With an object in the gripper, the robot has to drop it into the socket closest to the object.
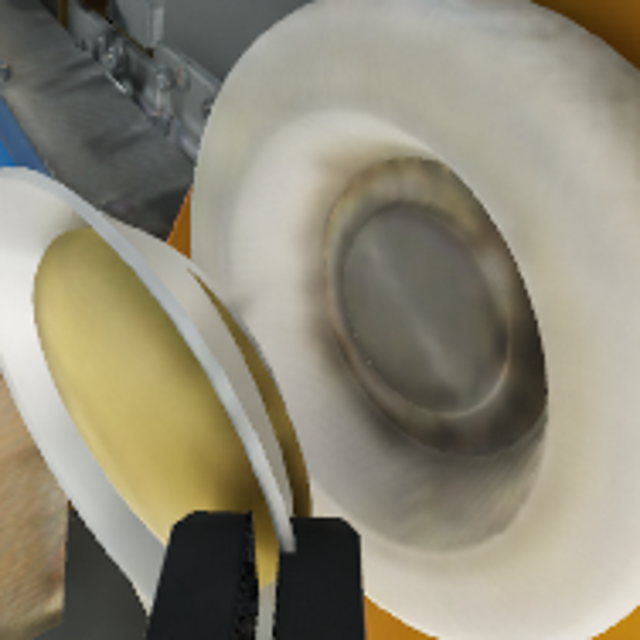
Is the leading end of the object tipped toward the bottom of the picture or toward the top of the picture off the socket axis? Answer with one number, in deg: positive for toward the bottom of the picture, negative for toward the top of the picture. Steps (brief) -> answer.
Leading end at (185, 376)
10 mm back along its center line: (131, 410)
If it were straight, that would be at (125, 397)
The difference has a component of 14.4 px toward the bottom of the picture
At about 7.02 px/mm, that's 14.4 / 7.02 = 2.1 mm
Its back end leans asin(2.1 / 10) = 12° that way, so its leading end points toward the top of the picture
So: -12
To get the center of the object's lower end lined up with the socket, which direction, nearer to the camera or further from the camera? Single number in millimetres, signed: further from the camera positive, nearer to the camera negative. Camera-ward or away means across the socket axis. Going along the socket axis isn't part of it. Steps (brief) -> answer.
Leading end at (185, 376), socket at (354, 338)
Gap along the axis ≈ 26.5 mm
Pushed straight in, it lands at (321, 331)
Its miss has a component of 29.0 px further from the camera
Scale that way ≈ 3.6 px/mm
Offset = 29.0 / 3.6 = 8.1 mm
So: -8.1
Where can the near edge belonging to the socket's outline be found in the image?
(524, 282)
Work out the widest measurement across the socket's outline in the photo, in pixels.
453 px
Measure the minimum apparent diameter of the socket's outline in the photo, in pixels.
284 px
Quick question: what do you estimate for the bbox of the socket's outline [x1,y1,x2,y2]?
[235, 115, 543, 553]
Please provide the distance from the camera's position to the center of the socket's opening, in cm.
11.9 cm
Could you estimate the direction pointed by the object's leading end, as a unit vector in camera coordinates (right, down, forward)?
[0.72, -0.40, 0.57]
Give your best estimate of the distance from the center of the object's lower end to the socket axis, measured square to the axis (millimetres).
8.6 mm
